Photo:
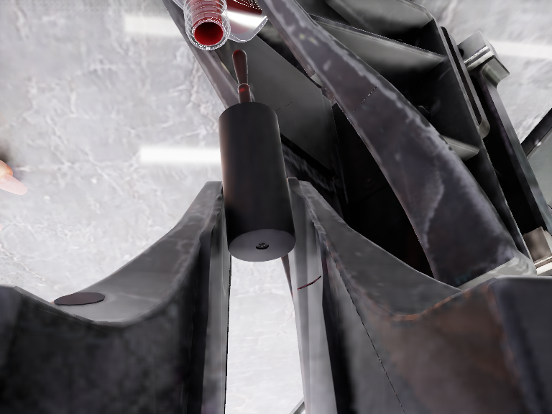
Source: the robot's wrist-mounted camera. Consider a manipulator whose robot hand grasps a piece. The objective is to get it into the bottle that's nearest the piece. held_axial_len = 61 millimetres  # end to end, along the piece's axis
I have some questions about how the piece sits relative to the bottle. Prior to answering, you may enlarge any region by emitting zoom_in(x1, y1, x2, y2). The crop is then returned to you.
zoom_in(160, 0, 320, 160)
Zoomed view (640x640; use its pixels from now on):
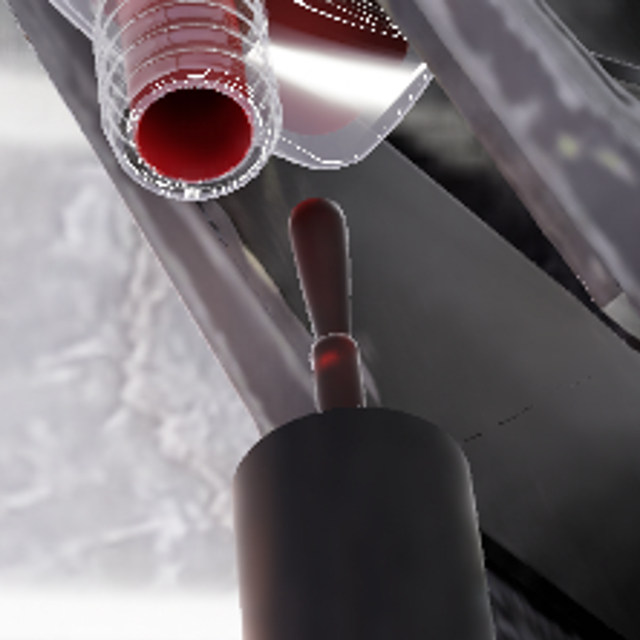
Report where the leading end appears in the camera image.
[316, 213]
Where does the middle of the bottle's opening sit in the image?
[194, 135]
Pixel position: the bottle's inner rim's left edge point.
[138, 141]
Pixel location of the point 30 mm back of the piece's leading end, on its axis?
[355, 550]
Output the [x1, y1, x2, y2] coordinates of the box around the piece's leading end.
[288, 191, 343, 234]
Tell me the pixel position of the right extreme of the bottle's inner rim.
[250, 130]
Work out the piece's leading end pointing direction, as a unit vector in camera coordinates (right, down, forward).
[-0.11, -0.84, 0.54]
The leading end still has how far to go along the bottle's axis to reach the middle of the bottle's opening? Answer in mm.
0.4 mm
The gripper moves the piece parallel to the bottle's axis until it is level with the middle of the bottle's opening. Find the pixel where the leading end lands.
[315, 209]
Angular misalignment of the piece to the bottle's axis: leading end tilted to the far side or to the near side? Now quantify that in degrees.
Near side, 1.2 deg
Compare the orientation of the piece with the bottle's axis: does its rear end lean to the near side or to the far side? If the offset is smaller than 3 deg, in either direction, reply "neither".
neither
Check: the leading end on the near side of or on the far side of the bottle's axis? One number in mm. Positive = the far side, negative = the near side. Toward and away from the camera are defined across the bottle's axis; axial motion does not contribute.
7.2
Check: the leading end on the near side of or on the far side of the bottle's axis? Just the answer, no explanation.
Far side
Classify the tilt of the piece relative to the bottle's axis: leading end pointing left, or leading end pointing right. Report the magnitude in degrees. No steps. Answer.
Right, 0.8 deg
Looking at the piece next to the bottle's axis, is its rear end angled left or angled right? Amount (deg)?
Left, 0.8 deg
